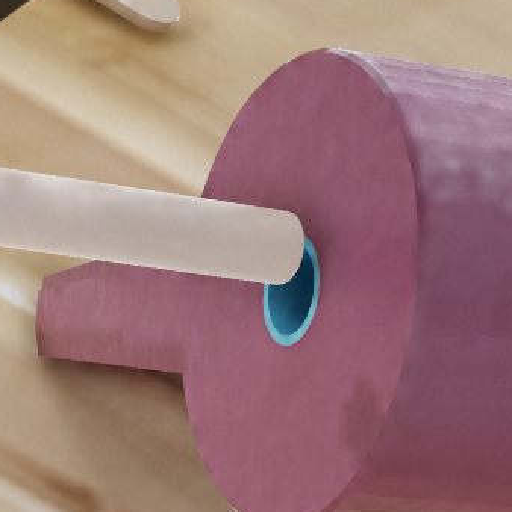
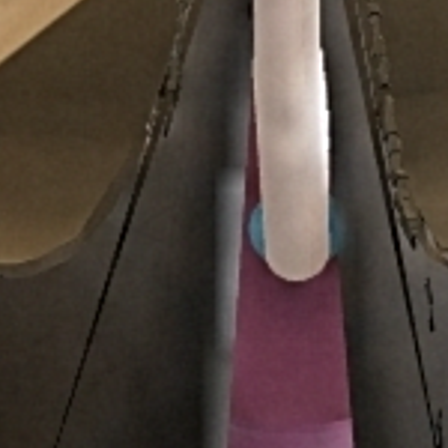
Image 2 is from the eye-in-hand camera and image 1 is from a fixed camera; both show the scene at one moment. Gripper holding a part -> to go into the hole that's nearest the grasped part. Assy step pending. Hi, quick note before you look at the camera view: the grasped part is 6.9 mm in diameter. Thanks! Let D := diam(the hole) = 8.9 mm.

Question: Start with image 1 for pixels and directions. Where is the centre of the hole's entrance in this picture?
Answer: (290, 289)
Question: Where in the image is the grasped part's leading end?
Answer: (286, 248)
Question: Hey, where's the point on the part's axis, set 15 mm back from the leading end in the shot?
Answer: (147, 228)
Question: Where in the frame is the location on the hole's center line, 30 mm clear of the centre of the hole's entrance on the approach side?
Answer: (4, 255)
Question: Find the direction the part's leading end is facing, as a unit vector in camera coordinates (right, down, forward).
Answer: [0.89, 0.11, 0.44]
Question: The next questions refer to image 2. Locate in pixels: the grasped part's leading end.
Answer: (297, 252)
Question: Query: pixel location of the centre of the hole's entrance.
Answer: (297, 226)
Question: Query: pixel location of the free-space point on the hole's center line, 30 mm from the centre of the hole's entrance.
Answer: (294, 53)
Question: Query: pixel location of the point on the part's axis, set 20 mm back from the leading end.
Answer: (292, 145)
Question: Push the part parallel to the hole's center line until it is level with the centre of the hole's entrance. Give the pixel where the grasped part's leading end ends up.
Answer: (297, 267)
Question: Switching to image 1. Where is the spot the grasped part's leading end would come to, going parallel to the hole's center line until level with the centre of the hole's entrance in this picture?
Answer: (313, 252)
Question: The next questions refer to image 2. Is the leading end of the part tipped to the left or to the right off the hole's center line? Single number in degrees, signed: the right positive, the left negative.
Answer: 1
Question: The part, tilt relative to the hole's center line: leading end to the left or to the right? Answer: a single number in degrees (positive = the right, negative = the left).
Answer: 1
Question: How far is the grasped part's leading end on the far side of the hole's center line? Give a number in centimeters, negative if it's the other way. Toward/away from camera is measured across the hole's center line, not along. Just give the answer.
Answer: -0.51
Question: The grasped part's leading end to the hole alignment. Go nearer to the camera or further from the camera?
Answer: Further
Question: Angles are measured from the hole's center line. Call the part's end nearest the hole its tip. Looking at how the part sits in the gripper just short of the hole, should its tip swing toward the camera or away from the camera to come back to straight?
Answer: Its tip should swing 2° toward the camera.
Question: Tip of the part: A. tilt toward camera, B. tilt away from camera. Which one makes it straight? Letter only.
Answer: A
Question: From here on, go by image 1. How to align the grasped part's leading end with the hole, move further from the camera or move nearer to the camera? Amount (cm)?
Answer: 0.34 cm further
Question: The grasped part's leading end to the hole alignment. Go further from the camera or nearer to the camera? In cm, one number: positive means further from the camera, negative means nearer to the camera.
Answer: 0.34
